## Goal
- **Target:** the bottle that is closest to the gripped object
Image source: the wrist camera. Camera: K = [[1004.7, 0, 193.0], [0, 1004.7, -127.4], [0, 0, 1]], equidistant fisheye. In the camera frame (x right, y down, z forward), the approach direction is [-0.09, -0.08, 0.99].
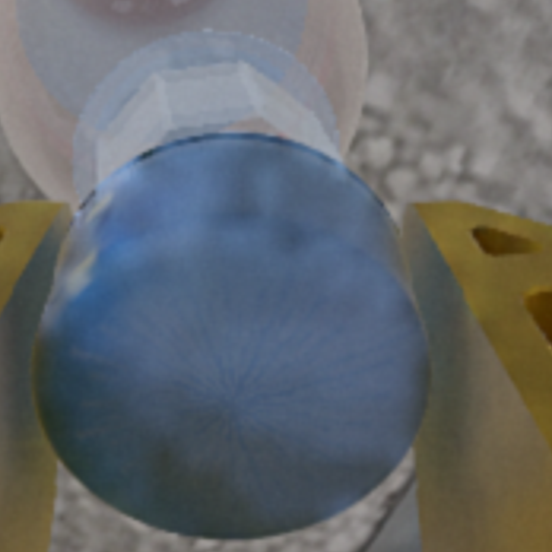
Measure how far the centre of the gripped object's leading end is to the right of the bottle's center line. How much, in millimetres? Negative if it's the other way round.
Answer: -1.1
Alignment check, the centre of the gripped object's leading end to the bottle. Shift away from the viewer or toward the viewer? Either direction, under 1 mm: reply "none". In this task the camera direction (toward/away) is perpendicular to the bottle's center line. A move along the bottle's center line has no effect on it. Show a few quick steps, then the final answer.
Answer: Leading end at [232, 290], bottle at [226, 225]
Gap along the axis ≈ 10.4 mm
Pushed straight on, it lands at [219, 242]
Its miss has a component of 14.2 px away from the viewer
Scale that way ≈ 8.68 px/mm
Offset = 14.2 / 8.68 = 1.6 mm
Answer: toward
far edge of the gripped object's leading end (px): [270, 425]
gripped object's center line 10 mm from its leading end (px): [231, 344]
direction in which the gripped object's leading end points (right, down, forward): [0.04, -0.07, 1.00]
